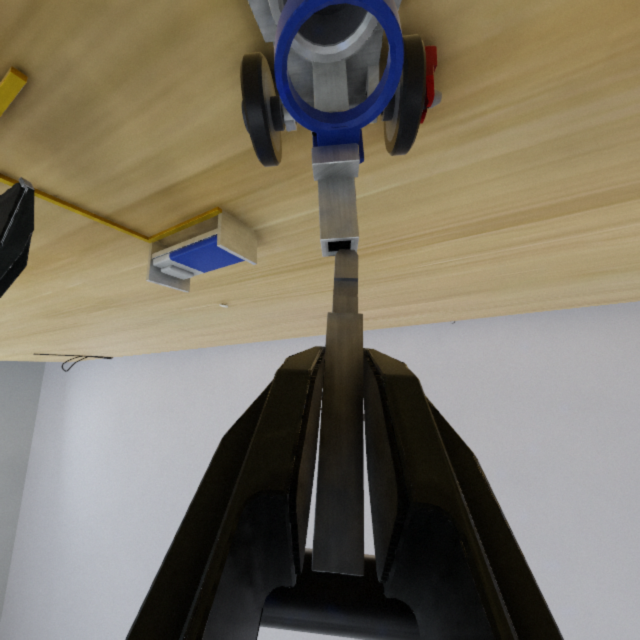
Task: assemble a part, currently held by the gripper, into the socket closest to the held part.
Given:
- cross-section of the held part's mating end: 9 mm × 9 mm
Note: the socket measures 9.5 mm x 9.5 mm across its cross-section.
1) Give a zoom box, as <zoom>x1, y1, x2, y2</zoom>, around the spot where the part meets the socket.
<zoom>280, 220, 390, 330</zoom>
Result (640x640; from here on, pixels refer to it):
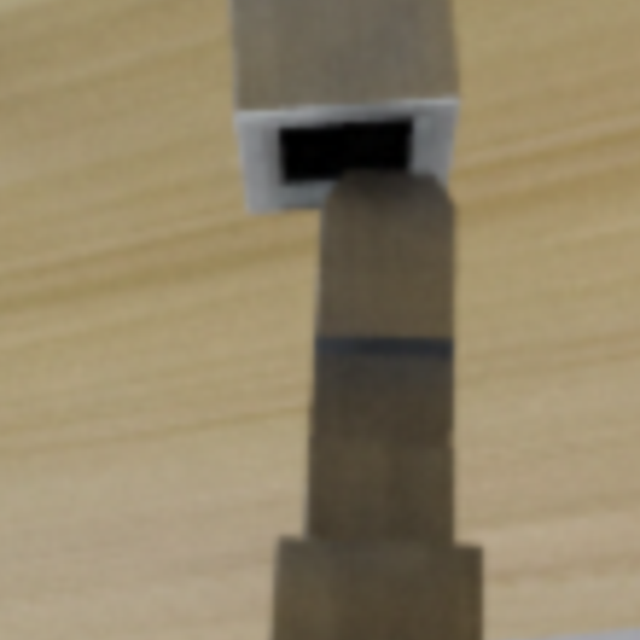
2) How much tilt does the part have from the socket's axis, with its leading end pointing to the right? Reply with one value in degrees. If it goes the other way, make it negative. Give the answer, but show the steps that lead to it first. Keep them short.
Leading end at (387, 199)
30 mm back along its center line: (375, 579)
If it were straight, that would be at (414, 618)
The difference has a component of 36.7 px to the left
At about 15.72 px/mm, that's 36.7 / 15.72 = 2.3 mm
Its tail end leans asin(2.3 / 30) = 4° that way, so its leading end points to the right
So: +4
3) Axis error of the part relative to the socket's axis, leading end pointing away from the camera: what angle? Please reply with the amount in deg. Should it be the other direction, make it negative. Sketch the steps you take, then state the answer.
If it were straight, the part would be seen about 64° from end-on
It's seen about 49° from end-on
Its tail end leans 64 - 49 = 15° nearer to the camera, so its leading end points further from the camera
So: +15
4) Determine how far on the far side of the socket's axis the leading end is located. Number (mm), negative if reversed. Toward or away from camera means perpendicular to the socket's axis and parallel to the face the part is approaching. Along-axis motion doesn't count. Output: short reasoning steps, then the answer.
Leading end at (387, 199), socket at (346, 162)
Gap along the axis ≈ 2.9 mm
Pushed straight in, it lands at (384, 161)
Its miss has a component of 2.2 px further from the camera
Scale that way ≈ 6.63 px/mm
Offset = 2.2 / 6.63 = 0.3 mm
So: +0.3
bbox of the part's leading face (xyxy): [334, 162, 442, 234]
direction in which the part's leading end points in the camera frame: [0.07, -0.89, 0.45]
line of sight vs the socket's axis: 63°
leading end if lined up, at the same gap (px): (349, 200)
